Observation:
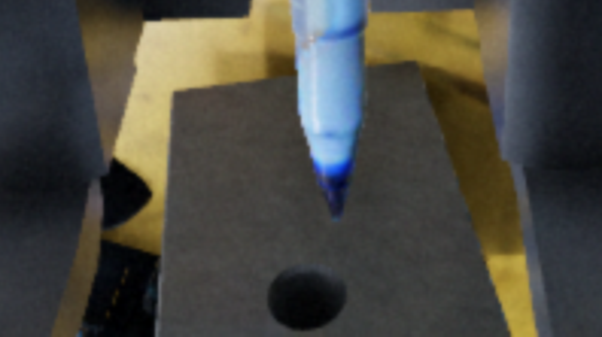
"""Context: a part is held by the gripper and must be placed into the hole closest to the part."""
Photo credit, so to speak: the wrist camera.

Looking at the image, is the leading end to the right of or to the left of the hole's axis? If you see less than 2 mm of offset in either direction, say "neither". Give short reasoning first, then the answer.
Leading end at (336, 220), hole at (306, 295)
Gap along the axis ≈ 12.0 mm
Pushed straight in, it lands at (340, 287)
Its miss has a component of 34.0 px right
Scale that way ≈ 7.12 px/mm
Offset = 34.0 / 7.12 = 4.8 mm
Final answer: right

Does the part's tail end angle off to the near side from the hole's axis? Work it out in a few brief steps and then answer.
If it were straight, the part would be seen about 45° from end-on
It's seen about 56° from end-on
Its tail end leans 56 - 45 = 11° to the far side, so its leading end points to the near side
Final answer: no
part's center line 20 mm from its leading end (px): (332, 83)
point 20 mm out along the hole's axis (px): (298, 181)
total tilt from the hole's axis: 11°
